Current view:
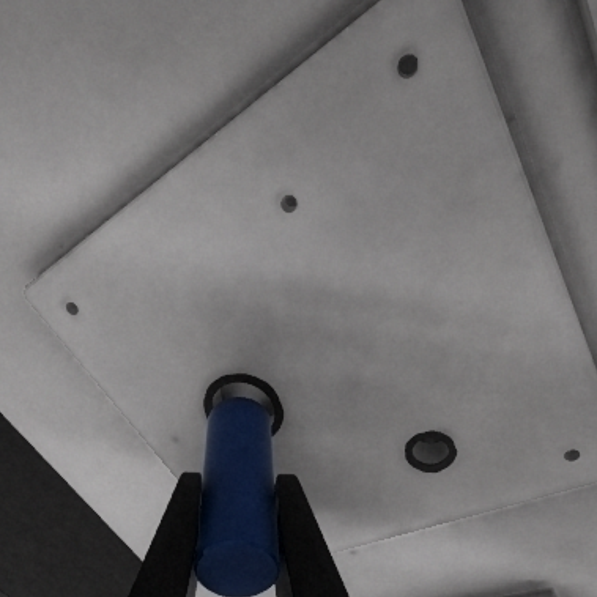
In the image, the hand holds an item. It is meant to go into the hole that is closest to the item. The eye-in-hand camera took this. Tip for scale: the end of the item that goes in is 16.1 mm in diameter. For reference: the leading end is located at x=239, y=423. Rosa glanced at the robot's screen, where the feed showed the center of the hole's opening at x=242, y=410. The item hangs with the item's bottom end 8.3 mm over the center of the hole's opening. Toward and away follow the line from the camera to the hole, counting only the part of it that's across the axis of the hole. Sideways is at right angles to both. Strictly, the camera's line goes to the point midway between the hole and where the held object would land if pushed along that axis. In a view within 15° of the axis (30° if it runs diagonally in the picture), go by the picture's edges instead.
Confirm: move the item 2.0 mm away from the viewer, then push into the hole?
Not yet. Swing the item's back end 13.2° to the left and 6.1° away from the viewer, pivoting on its leading end. Then make that move, and guide it straight in.
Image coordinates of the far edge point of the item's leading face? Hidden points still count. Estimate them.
x=228, y=447
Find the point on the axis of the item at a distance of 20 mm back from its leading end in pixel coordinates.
x=238, y=472
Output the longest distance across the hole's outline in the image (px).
64
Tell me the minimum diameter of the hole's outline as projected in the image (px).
52
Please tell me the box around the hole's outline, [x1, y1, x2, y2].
[212, 382, 274, 437]
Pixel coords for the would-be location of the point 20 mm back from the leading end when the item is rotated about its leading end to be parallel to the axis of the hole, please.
x=216, y=472
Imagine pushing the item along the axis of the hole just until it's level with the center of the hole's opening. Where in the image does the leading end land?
x=247, y=405
